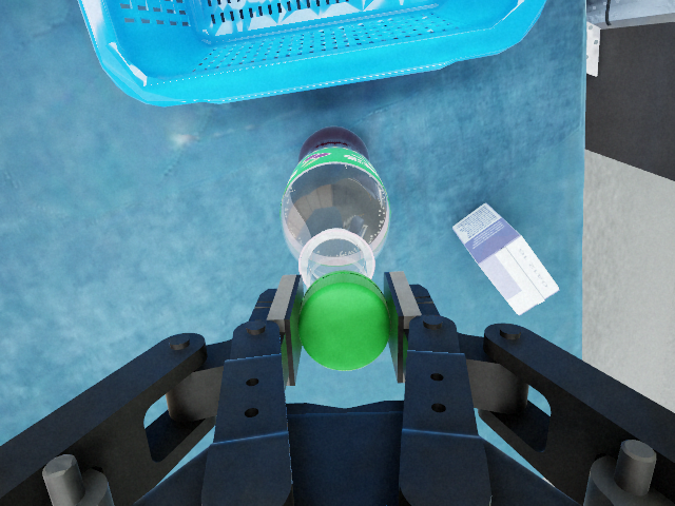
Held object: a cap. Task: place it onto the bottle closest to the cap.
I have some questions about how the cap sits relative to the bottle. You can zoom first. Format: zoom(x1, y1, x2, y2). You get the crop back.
zoom(250, 220, 430, 400)
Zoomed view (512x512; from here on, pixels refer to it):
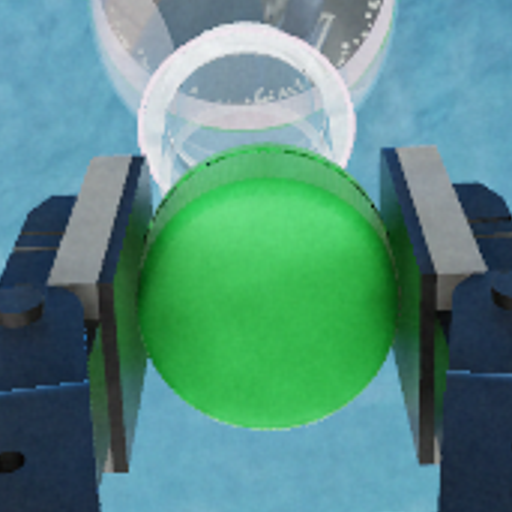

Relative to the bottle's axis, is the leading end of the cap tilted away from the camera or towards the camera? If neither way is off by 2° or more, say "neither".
away

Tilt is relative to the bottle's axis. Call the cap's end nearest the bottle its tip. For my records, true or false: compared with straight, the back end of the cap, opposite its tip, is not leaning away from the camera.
True

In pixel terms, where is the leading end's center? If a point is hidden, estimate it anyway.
[266, 262]

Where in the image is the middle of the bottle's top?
[247, 182]

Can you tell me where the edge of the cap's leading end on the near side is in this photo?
[262, 142]

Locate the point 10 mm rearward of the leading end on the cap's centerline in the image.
[267, 290]

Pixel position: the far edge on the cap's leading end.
[270, 378]

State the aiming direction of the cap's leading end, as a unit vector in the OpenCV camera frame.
[0.00, -0.19, 0.98]

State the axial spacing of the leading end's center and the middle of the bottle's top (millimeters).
21

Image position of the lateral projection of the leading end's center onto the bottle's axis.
[249, 264]

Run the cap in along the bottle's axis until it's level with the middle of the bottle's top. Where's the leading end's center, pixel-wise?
[262, 180]
